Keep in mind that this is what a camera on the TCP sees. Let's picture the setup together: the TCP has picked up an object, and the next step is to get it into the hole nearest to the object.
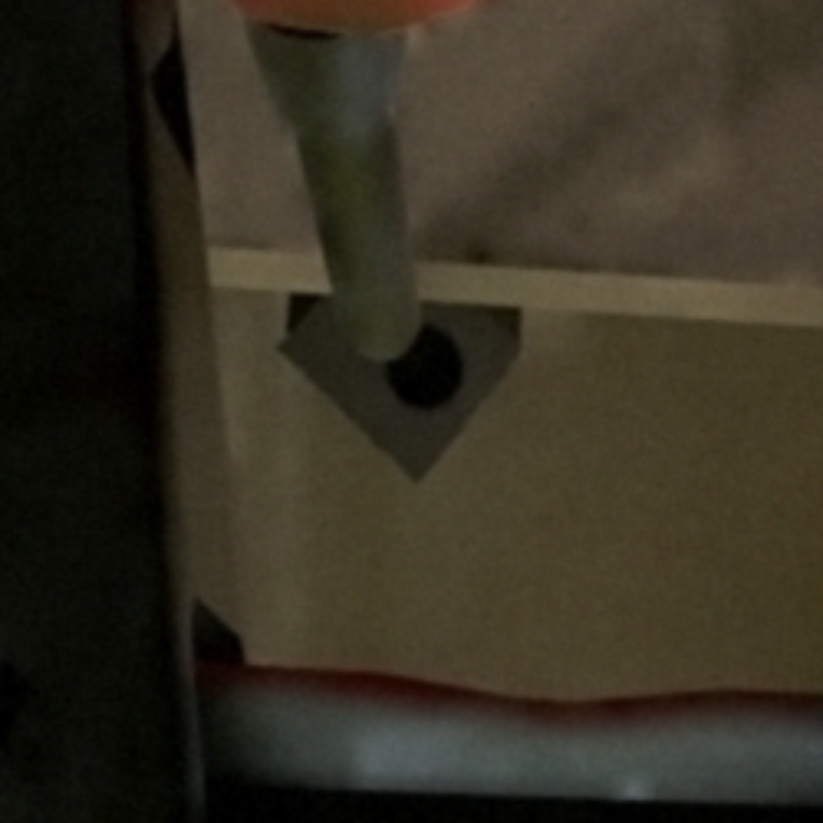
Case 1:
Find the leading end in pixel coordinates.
(380, 317)
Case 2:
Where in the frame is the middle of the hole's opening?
(423, 364)
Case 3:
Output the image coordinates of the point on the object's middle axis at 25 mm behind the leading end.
(373, 270)
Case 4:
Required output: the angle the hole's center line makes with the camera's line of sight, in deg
2
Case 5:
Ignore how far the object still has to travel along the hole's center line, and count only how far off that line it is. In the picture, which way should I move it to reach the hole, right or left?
right
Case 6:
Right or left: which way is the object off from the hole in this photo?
It's off to the left.
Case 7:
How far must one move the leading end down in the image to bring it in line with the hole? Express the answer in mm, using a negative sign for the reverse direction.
-0.7
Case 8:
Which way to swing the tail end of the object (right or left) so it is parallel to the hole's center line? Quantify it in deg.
1 deg right
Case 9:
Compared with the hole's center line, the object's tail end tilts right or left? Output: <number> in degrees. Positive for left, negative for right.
1
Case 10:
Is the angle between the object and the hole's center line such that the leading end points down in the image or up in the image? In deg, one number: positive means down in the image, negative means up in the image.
8
